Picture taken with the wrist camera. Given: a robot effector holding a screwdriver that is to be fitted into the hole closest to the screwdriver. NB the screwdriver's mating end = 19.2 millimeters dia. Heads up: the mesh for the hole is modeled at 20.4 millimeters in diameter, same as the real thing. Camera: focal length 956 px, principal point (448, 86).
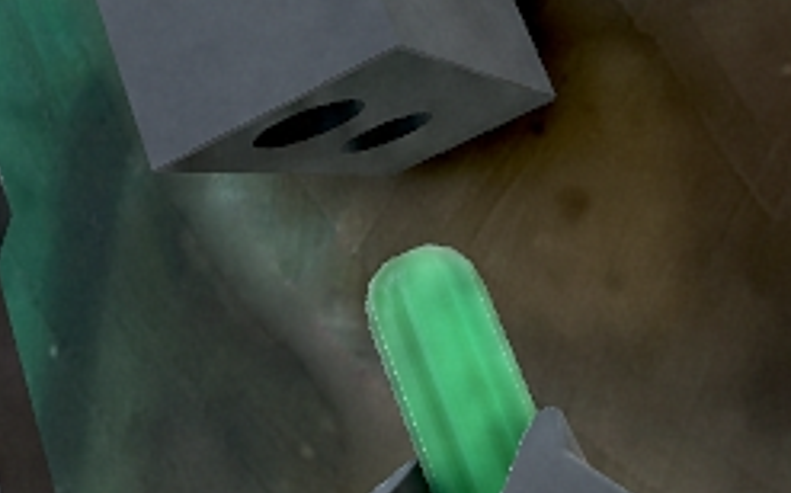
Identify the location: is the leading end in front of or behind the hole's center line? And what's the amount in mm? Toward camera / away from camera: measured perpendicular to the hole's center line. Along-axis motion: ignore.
Can't tell exactly from this view: somewhere between 14 mm in front and 4 mm in front. A closer look or another angle would help.

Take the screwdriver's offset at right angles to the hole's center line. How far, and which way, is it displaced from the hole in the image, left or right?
8 mm right

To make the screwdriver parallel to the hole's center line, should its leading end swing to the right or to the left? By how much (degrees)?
0°
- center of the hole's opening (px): (309, 124)
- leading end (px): (406, 252)
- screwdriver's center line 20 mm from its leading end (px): (453, 370)
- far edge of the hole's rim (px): (315, 136)
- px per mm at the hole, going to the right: 5.8
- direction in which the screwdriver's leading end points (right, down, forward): [-0.38, -0.89, 0.25]
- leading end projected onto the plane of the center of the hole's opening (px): (348, 101)
